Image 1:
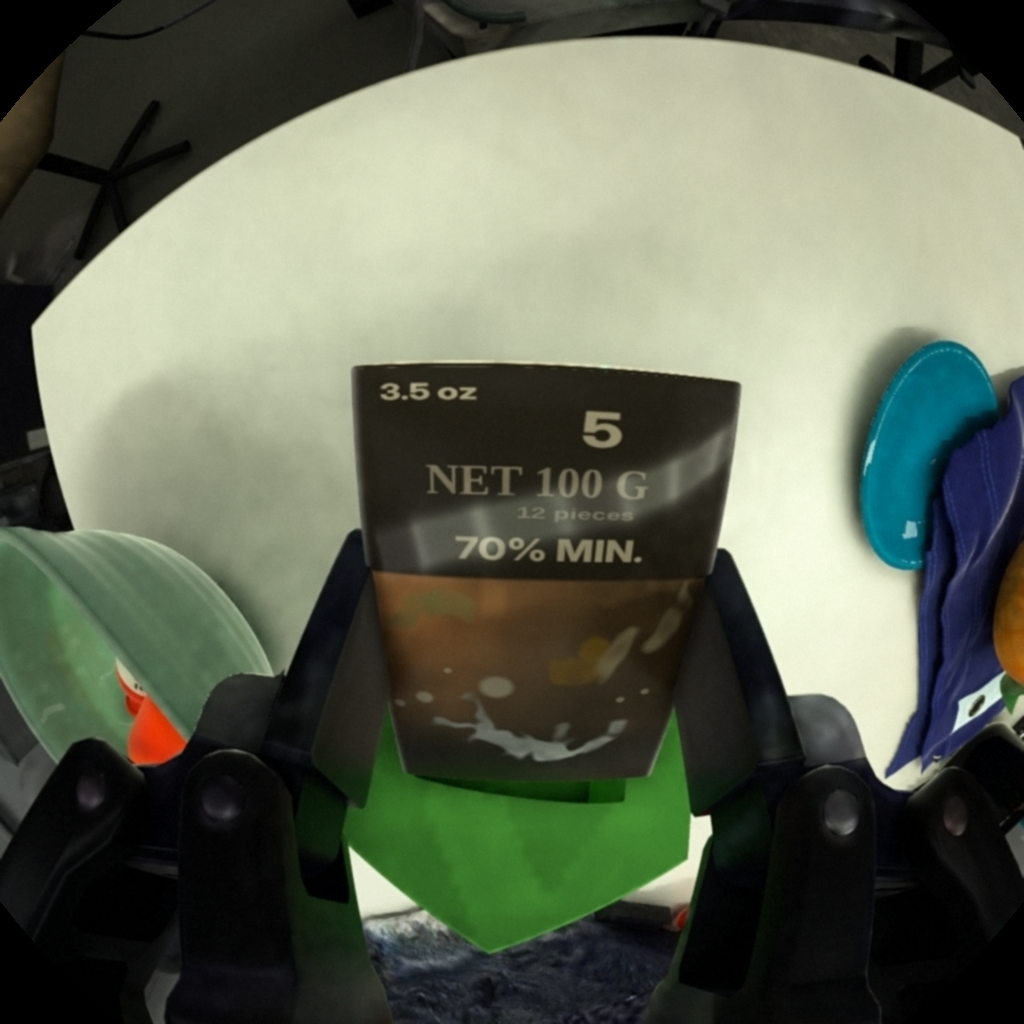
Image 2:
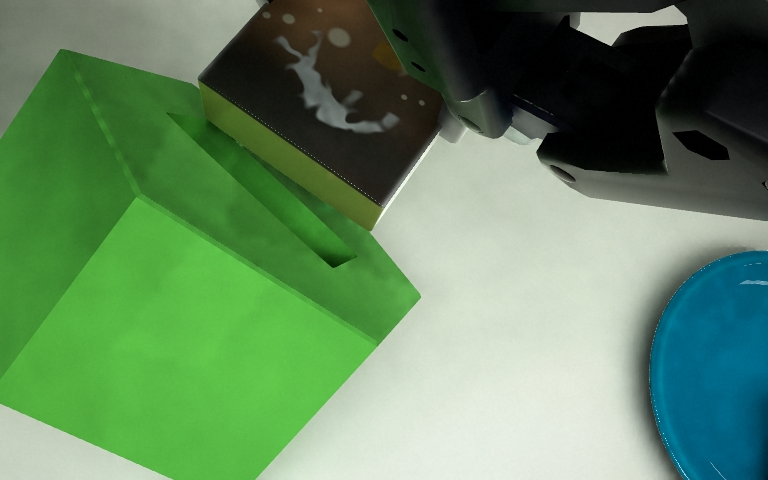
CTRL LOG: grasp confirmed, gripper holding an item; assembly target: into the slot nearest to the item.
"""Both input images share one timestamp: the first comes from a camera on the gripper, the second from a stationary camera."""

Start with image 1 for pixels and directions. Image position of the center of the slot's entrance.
(522, 749)

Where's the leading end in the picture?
(527, 745)

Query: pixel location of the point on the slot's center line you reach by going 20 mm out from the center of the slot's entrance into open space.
(537, 736)

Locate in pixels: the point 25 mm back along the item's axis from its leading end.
(533, 656)

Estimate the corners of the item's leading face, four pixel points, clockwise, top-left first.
(420, 706), (632, 710), (650, 778), (402, 775)

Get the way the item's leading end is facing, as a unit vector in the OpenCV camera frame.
[-0.02, 0.94, 0.35]

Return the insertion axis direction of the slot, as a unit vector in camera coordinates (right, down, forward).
[-0.12, 0.61, 0.78]

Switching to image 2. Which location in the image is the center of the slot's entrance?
(266, 187)

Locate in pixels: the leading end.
(288, 160)

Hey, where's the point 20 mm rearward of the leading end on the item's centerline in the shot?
(337, 99)

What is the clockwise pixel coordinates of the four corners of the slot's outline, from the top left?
(162, 111), (212, 120), (359, 255), (331, 269)

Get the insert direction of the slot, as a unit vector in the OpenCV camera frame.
[-0.64, 0.73, 0.22]

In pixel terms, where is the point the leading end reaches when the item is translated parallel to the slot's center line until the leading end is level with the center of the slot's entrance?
(266, 187)

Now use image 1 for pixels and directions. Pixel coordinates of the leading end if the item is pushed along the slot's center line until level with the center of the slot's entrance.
(521, 750)

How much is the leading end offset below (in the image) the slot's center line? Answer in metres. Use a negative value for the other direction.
0.0001

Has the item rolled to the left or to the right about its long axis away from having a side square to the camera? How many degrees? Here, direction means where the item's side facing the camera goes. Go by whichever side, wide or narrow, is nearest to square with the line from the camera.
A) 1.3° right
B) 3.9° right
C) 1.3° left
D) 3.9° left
B

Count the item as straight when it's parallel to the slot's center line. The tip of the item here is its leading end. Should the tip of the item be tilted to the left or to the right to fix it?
The tip should be tilted to the left.

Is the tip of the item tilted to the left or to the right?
The tip is tilted to the right.

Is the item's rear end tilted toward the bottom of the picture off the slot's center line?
no

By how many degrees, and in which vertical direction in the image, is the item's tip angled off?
31.4° down

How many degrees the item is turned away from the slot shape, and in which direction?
4.9° counterclockwise

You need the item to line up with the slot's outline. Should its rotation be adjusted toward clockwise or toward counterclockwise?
It should be adjusted toward clockwise.

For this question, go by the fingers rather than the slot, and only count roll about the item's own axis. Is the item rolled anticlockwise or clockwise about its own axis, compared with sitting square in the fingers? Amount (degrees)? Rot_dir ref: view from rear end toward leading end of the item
anticlockwise, 1.4°

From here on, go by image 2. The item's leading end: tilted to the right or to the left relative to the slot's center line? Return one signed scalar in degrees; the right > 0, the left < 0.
-0.1
